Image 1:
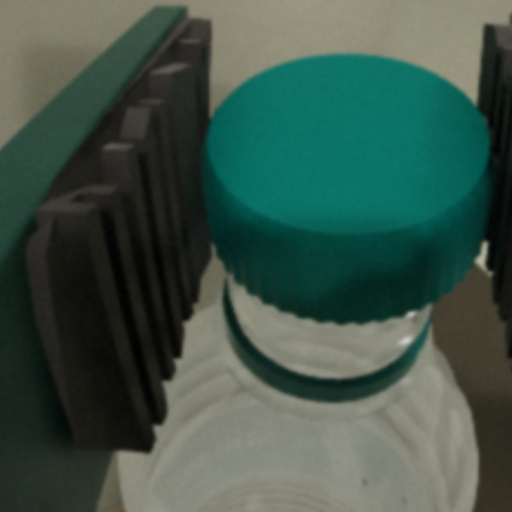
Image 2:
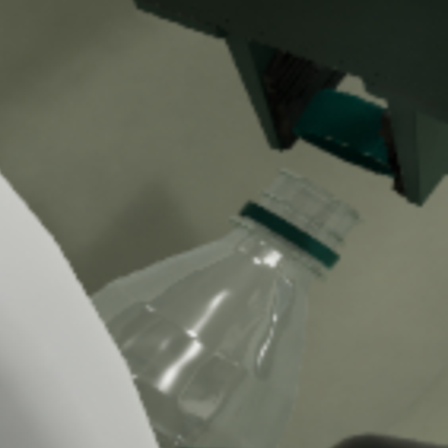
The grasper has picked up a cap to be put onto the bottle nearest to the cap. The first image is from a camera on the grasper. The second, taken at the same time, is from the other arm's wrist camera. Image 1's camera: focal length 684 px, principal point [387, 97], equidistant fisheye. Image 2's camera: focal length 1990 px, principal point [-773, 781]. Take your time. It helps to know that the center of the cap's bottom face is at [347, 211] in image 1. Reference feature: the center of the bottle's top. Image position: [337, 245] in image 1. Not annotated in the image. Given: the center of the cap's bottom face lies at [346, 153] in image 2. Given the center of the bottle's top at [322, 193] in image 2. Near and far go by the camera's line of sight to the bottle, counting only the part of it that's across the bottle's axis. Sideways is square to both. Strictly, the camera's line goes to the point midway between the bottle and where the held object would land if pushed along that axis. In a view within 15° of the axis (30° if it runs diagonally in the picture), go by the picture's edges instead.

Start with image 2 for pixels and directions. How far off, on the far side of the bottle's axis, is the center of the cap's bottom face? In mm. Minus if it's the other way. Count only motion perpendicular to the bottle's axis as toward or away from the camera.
-4.3

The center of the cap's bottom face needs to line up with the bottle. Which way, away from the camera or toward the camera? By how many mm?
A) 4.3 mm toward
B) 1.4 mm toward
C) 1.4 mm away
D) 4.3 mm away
D

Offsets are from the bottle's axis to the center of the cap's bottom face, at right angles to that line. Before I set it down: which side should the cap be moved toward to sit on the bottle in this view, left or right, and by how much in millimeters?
Right, 1.7 millimeters

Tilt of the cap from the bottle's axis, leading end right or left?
right

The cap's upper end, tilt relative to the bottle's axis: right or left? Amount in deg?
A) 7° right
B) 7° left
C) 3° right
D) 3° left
B

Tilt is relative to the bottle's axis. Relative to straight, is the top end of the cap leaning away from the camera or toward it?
It leans 2 degrees away from the camera.
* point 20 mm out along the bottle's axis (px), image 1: [359, 126]
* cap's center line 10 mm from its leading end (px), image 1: [348, 144]
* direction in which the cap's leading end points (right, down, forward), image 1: [-0.04, 0.81, 0.59]
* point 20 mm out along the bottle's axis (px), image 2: [374, 129]
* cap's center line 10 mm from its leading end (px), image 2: [368, 119]
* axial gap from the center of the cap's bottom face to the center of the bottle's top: 11.1 mm
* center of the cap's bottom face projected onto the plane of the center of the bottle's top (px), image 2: [318, 189]
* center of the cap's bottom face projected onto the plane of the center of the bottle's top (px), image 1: [336, 272]

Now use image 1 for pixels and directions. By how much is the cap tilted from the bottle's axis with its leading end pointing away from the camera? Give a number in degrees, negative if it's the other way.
1
